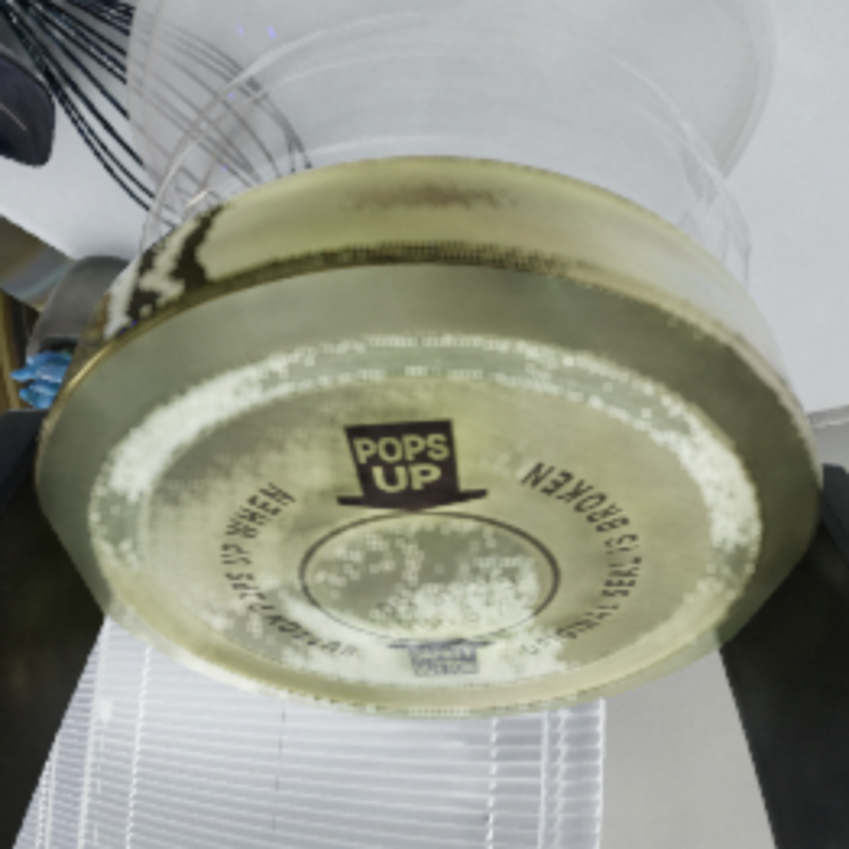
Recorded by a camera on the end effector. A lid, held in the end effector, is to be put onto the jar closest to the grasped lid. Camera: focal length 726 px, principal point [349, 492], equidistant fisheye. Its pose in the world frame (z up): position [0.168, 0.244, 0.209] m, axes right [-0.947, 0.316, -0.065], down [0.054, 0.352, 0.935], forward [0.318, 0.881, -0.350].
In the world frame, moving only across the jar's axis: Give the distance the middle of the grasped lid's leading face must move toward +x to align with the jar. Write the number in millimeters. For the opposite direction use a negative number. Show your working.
Move to the right ≈ 1.3 mm, along [-0.98, 0.22, 0.00]
Move away from the viewer ≈ 0.0 mm, along [0.22, 0.98, 0.00]
x: 1.3 × -0.98 + 0.0 × 0.22 = -1.3 mm
=> -1.3
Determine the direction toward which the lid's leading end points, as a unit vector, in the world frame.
[0.07, 0.27, -0.96]
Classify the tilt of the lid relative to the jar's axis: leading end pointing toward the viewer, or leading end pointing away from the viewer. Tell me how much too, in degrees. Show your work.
If it were straight, the lid would be seen about 69° from end-on
It's seen about 53° from end-on
Its tail end leans 69 - 53 = 16° toward the viewer, so its leading end points away from the viewer
=> Away, 16 degrees
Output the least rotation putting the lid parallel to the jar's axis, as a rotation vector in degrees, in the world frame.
[-16, 4, 0]
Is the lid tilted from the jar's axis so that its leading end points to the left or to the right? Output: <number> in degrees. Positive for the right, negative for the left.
-1
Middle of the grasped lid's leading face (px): [427, 488]
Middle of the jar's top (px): [443, 363]
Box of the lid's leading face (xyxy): [70, 152, 786, 643]
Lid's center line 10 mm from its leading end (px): [425, 584]
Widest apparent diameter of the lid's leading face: 717 px
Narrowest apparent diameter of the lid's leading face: 490 px
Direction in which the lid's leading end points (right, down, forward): [0.08, -0.80, 0.60]
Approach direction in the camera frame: [0.06, -0.93, 0.35]
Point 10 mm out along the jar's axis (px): [442, 457]
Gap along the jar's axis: 13.1 mm
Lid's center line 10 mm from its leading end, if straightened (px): [423, 596]
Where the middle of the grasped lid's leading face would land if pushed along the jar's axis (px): [430, 363]
